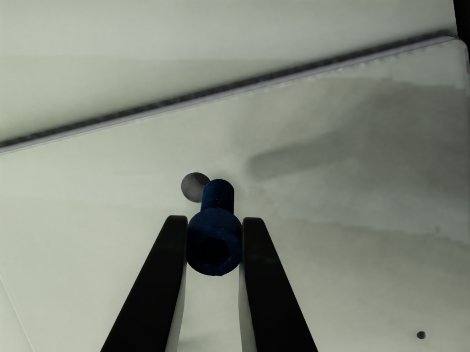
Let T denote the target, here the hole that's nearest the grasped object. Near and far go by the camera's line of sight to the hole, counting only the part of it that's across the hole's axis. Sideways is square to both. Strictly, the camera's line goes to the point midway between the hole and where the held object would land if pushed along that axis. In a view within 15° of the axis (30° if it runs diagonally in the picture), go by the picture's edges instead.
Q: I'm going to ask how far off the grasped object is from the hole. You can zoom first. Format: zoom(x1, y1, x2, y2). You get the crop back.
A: zoom(140, 110, 290, 260)
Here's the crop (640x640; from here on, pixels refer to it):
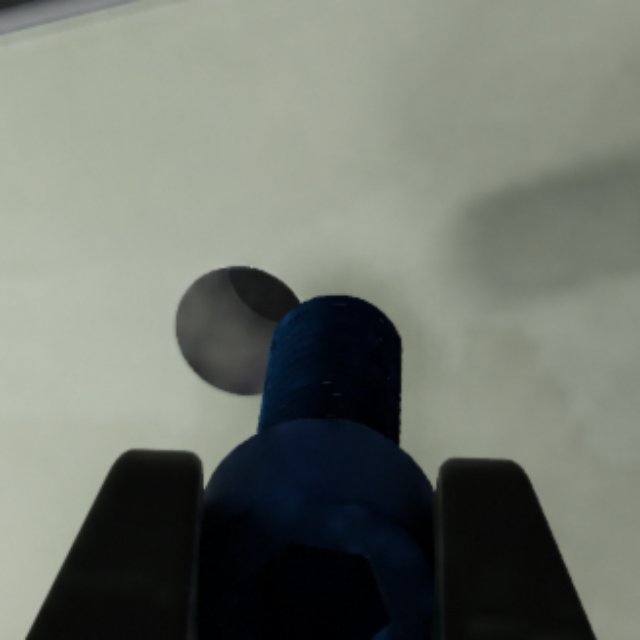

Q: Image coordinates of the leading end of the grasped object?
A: [336, 350]

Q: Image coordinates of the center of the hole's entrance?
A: [242, 331]

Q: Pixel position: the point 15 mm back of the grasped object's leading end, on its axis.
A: [325, 471]

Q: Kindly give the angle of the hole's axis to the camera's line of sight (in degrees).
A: 24

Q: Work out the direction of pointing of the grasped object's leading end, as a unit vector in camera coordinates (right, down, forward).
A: [0.01, -0.41, 0.91]

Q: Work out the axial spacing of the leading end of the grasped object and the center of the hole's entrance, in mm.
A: 9.6

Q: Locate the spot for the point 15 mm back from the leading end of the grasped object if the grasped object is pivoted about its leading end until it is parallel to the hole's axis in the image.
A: [283, 447]

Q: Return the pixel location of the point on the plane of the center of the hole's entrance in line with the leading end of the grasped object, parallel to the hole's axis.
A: [364, 299]

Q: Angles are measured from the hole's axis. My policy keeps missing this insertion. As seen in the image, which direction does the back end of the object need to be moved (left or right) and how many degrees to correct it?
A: Left, 10 degrees

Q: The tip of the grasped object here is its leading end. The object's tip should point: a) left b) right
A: b

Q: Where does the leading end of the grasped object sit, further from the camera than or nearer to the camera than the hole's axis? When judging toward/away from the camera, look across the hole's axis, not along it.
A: Nearer

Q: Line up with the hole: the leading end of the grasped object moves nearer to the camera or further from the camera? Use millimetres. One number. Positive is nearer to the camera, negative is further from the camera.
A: -6.6

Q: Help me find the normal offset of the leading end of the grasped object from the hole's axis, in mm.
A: 8.8
